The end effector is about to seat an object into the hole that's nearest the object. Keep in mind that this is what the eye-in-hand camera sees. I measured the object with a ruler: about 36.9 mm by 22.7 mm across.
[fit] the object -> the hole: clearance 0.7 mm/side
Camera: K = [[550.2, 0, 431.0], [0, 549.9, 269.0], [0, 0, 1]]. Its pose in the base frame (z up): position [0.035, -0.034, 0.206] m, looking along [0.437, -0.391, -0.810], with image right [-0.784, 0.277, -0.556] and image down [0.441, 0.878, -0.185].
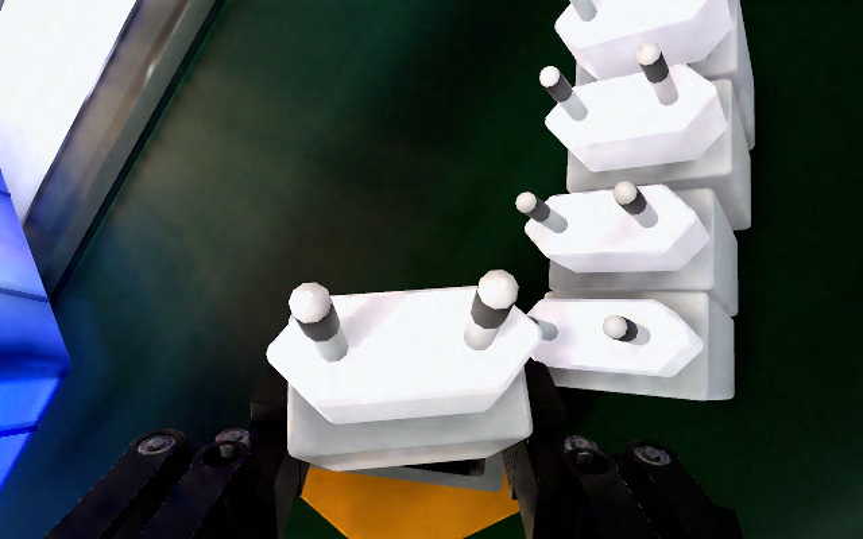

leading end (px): (408, 414)
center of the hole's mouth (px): (410, 415)
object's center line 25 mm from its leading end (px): (408, 396)
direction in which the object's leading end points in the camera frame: [-0.03, 0.38, 0.92]
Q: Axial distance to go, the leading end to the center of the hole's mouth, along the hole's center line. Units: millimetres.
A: Hard to tell from nearly end-on: roughly 2 to 17 mm. A side view would help.
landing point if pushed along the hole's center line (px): (408, 417)
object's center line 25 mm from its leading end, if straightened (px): (409, 391)
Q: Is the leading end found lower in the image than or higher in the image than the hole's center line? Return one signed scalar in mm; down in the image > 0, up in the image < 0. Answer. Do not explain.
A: 0.4
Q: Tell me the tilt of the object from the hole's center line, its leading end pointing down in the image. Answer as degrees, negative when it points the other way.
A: -2
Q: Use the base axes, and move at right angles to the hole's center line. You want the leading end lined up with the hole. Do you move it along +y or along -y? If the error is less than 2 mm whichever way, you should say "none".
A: none
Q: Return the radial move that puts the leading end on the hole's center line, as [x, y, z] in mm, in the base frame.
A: [-0.5, -0.3, -0.4]
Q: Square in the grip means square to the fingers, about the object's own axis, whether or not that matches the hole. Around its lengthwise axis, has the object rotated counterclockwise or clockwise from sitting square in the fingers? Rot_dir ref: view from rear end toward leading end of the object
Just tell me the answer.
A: counterclockwise
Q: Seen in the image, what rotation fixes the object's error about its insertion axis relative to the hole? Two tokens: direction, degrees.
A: clockwise 12
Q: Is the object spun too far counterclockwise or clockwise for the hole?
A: Counterclockwise
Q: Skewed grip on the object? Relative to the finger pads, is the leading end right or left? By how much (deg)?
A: 0 degrees
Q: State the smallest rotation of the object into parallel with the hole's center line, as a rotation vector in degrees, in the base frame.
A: [2, -1, 1]
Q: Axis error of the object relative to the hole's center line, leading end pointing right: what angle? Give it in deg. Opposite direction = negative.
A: 1
